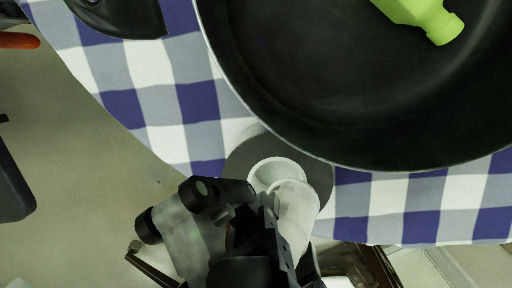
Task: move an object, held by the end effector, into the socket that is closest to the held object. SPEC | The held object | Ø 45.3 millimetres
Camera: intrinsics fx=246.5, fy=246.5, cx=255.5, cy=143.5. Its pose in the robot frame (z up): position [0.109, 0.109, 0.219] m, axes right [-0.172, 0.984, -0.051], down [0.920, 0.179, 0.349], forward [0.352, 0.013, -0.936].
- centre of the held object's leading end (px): [292, 202]
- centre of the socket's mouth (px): [276, 184]
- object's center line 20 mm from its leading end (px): [287, 214]
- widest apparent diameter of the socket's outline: 52 px
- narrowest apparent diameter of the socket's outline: 46 px
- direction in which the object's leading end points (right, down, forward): [0.30, -0.27, 0.92]
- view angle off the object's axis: 30.3°
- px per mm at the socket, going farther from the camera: 0.9
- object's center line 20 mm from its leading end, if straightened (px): [294, 216]
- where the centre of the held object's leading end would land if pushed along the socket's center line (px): [289, 185]
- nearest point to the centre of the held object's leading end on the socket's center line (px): [277, 201]
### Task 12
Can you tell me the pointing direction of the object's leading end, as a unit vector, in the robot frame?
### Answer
[0.02, 0.26, -0.96]
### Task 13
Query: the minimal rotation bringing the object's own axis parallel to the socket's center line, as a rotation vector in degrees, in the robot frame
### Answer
[-15, 1, 0]
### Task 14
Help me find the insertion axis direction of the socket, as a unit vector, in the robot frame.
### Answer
[0.00, 0.00, -1.00]
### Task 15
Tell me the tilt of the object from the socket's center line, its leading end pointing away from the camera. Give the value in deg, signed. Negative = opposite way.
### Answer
+6.0
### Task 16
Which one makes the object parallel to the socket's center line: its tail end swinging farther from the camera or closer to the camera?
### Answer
farther
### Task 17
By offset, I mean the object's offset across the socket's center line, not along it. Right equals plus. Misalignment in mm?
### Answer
12 mm
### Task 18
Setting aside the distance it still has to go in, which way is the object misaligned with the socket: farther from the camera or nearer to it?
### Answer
Farther
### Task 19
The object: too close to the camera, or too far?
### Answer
Too far
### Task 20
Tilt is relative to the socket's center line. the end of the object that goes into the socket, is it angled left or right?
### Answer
right
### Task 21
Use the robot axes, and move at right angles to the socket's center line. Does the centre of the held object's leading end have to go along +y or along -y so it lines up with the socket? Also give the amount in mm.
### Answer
12 mm -y
